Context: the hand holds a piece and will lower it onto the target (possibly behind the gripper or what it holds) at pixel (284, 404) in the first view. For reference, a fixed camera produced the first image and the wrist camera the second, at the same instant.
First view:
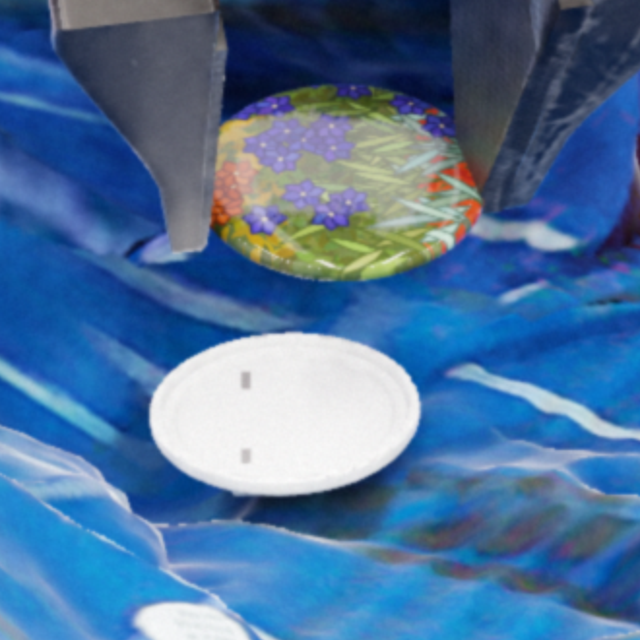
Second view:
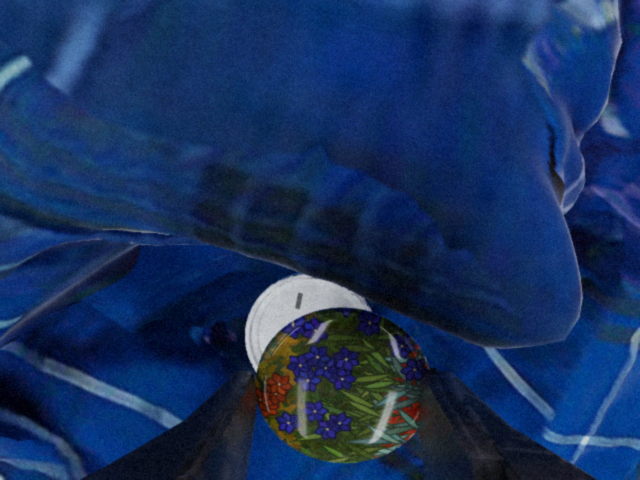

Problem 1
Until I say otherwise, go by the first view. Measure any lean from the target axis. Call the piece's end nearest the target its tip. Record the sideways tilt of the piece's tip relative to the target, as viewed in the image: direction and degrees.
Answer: Left, 2.2°

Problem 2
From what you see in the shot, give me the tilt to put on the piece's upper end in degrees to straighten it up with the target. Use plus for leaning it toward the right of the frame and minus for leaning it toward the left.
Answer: -2.2°

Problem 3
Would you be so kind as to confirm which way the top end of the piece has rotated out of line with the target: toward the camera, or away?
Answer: Toward

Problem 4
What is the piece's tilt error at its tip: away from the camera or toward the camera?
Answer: The tip is off by 10.1° away from the camera.

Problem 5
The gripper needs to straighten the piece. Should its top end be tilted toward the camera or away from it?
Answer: away

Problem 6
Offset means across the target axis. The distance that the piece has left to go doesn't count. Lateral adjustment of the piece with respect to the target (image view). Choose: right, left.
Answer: Left

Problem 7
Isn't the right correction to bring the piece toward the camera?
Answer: Yes

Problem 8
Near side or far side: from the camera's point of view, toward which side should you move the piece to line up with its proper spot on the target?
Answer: Near side

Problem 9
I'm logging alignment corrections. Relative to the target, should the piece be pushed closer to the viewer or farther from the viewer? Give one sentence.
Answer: It should be pushed closer to the viewer.
